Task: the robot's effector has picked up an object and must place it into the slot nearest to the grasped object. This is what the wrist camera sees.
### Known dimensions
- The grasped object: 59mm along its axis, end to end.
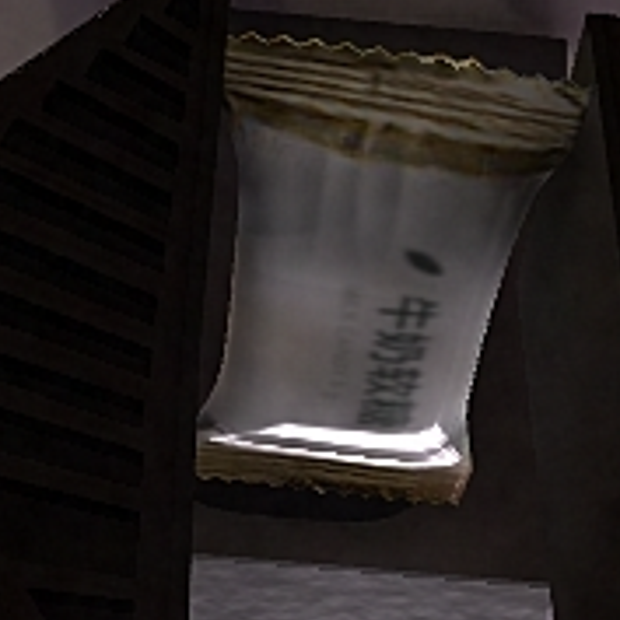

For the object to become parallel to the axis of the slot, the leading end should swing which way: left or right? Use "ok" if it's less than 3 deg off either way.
right
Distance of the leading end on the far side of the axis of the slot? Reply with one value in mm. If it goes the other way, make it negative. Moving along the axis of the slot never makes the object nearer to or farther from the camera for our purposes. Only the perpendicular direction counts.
-2.5
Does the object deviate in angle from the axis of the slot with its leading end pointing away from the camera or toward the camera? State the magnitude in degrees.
1 deg toward
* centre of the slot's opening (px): [294, 477]
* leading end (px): [320, 490]
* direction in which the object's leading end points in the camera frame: [-0.14, 0.57, 0.81]
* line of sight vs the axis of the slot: 32 deg
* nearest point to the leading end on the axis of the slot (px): [295, 465]
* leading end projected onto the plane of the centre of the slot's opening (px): [319, 502]
